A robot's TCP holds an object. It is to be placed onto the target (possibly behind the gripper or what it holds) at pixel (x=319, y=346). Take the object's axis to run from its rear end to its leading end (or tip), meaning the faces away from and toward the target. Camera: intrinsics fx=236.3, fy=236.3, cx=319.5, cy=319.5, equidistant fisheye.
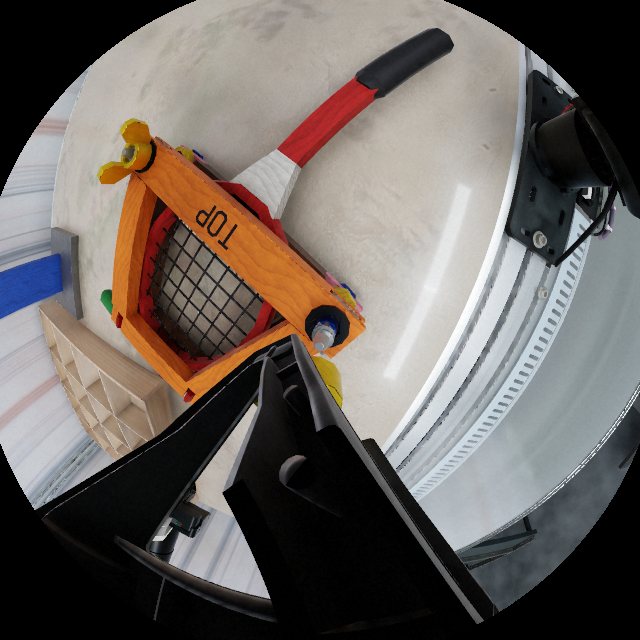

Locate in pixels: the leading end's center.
(311, 378)
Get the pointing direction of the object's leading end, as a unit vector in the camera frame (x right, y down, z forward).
[0.02, -0.43, 0.90]
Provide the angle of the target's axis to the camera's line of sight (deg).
29 deg
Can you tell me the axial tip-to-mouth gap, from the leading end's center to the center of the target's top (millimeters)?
26.3 mm
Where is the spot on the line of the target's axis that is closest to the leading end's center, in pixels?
(307, 377)
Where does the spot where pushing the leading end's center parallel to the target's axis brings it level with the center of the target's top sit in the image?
(322, 347)
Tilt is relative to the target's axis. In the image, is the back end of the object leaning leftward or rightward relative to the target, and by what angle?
Rightward, 10°
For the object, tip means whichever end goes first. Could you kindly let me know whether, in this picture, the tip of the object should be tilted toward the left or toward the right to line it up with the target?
The tip should be tilted toward the right.
